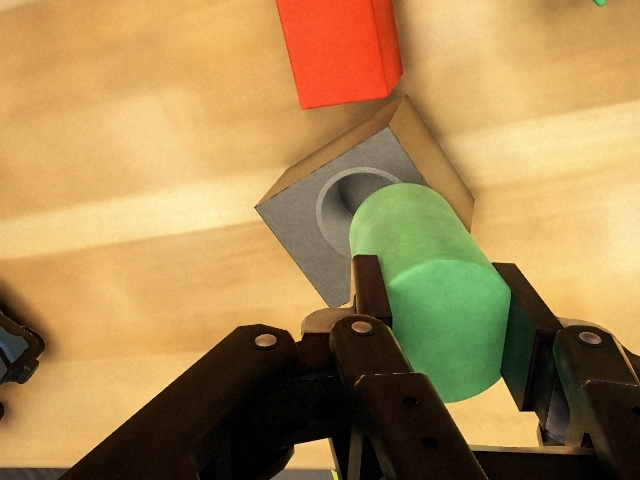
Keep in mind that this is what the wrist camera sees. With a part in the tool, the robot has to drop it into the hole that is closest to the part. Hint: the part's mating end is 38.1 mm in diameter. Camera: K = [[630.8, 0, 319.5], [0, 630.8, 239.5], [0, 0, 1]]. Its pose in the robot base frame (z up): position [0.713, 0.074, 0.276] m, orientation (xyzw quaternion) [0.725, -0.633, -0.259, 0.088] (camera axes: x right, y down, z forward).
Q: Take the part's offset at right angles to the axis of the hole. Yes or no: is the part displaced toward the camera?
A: Yes

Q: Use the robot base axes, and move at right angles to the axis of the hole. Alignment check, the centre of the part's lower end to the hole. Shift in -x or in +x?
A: -x

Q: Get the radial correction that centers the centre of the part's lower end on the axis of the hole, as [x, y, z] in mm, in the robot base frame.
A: [-12.3, 18.6, 0.0]

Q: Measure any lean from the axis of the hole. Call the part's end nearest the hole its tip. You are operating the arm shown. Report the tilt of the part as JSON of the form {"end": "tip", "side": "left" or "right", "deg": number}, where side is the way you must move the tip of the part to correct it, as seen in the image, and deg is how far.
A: {"end": "tip", "side": "right", "deg": 12}
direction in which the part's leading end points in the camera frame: [0.00, -0.33, 0.94]
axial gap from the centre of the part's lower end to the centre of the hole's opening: 33.0 mm
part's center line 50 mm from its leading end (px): (426, 294)
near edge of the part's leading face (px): (421, 184)
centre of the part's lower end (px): (403, 235)
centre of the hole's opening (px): (366, 216)

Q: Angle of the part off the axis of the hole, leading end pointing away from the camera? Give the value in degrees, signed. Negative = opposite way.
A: +13

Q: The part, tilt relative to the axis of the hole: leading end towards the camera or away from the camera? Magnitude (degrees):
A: away, 13°
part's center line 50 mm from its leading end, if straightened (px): (376, 314)
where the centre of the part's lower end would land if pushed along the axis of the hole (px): (416, 197)

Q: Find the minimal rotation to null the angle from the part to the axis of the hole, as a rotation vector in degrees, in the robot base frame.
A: [-15, -10, 0]
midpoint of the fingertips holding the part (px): (429, 290)
